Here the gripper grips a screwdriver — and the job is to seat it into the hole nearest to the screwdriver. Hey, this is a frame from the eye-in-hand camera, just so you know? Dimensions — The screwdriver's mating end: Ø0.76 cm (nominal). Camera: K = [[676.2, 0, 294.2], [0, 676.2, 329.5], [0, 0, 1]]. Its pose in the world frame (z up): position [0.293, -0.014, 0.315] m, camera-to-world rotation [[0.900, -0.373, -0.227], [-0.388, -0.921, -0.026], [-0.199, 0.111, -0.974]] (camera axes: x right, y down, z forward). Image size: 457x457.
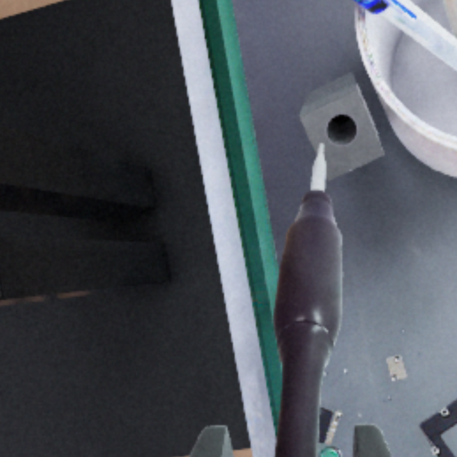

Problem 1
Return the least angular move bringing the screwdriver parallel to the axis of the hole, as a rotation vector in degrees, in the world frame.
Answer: [-11, 6, 2]
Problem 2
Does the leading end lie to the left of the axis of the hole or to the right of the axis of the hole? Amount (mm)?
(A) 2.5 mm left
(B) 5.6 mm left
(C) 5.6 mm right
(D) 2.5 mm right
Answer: B
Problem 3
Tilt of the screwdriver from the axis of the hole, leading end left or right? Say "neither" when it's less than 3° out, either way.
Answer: neither
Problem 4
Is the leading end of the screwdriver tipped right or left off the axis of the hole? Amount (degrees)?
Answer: Right, 0.8°
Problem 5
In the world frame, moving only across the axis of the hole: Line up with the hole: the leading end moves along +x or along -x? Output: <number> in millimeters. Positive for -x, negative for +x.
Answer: -6.2
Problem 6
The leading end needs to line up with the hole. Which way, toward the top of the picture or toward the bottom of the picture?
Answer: Up
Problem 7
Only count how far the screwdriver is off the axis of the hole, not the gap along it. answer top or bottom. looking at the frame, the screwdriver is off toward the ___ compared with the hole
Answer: bottom
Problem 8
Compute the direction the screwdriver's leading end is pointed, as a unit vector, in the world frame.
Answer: [0.11, 0.52, -0.85]
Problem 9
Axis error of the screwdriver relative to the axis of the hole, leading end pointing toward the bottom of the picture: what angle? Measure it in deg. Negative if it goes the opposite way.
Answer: -12.5
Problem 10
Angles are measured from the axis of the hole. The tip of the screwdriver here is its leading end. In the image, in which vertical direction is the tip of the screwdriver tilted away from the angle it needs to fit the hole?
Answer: Up
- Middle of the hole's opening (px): [341, 130]
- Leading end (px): [321, 143]
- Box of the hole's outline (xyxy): [326, 114, 356, 145]
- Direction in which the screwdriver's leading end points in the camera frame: [0.06, -0.61, 0.79]
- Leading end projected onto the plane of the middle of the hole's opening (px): [321, 139]
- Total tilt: 12.6°
